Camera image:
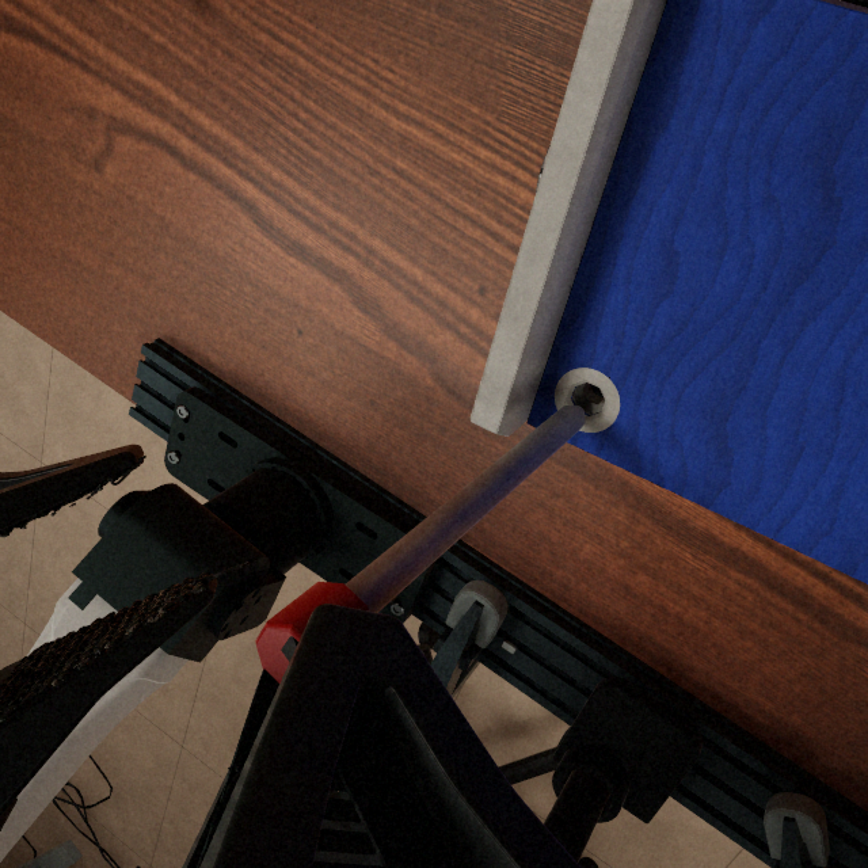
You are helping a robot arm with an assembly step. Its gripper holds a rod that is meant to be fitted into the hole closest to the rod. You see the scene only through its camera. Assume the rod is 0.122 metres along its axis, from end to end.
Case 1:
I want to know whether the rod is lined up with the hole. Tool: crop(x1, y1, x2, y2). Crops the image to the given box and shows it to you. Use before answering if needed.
crop(510, 340, 650, 480)
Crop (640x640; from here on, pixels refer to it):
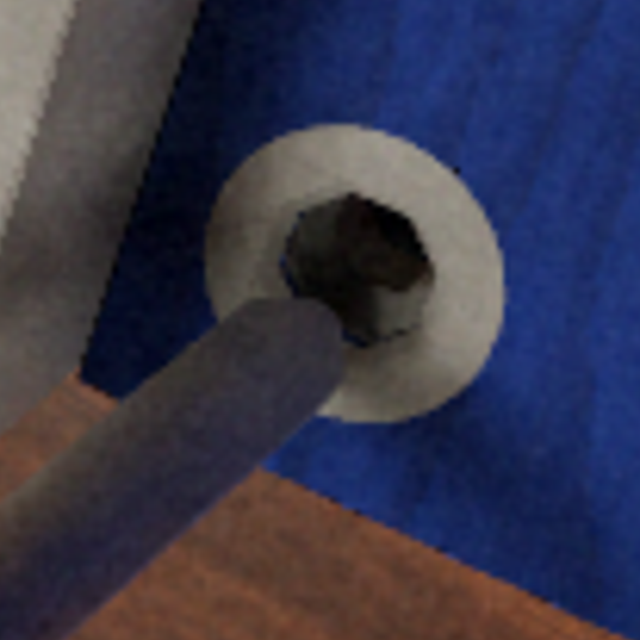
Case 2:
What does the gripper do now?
Shift the rod 1.0 mm right and 2.4 mm up in the image. Then push it straight in.
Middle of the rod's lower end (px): x=316, y=327
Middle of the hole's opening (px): x=351, y=275
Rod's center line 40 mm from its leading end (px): x=16, y=585
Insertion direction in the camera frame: [0.47, -0.36, 0.81]
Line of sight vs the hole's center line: 28°
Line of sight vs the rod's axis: 29°
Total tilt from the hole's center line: 2°
